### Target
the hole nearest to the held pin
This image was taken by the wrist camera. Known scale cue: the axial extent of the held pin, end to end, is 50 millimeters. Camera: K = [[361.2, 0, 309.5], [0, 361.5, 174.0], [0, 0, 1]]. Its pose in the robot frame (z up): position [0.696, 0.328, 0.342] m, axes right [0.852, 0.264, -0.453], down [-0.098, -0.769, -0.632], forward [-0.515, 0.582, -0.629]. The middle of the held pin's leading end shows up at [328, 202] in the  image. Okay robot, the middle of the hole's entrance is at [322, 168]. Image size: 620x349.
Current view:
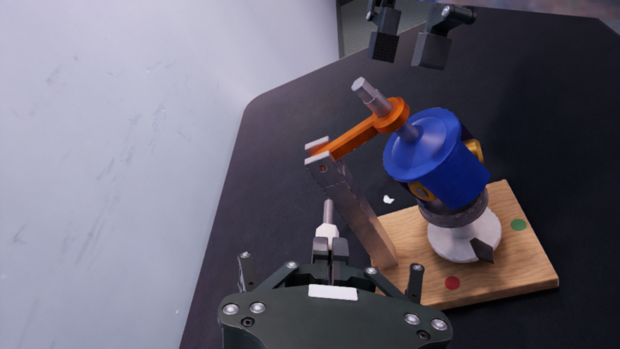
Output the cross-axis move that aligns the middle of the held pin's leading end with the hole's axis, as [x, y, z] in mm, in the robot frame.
[-2.5, -0.7, 3.3]
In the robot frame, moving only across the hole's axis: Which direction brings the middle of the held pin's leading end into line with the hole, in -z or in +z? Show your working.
Move right ≈ -3.7 mm, along [0.88, 0.26, -0.40]
Move away from the camera ≈ -2.0 mm, along [-0.39, -0.12, -0.91]
z: -3.7 × -0.4 + -2.0 × -0.91 = 3.3 mm
So: +z
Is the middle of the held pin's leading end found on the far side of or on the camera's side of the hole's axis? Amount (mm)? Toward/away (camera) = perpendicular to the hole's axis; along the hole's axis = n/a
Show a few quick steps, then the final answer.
Leading end at [328, 202], hole at [322, 168]
Gap along the axis ≈ 30.4 mm
Pushed straight in, it lands at [327, 170]
Its miss has a component of 1.9 px away from the camera
Scale that way ≈ 0.97 px/mm
Offset = 1.9 / 0.97 = 2.0 mm
So: far side, 2.0 mm
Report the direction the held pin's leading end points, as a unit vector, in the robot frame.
[-0.31, 0.93, -0.19]
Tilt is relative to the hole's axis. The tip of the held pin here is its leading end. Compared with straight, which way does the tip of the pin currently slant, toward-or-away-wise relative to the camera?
Away from the camera
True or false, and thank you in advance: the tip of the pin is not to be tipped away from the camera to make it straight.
True
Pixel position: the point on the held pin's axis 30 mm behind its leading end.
[327, 232]
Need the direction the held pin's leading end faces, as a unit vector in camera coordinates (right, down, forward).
[0.07, -0.56, 0.82]
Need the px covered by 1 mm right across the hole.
1.4
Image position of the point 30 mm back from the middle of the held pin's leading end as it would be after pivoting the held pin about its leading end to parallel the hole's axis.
[330, 239]
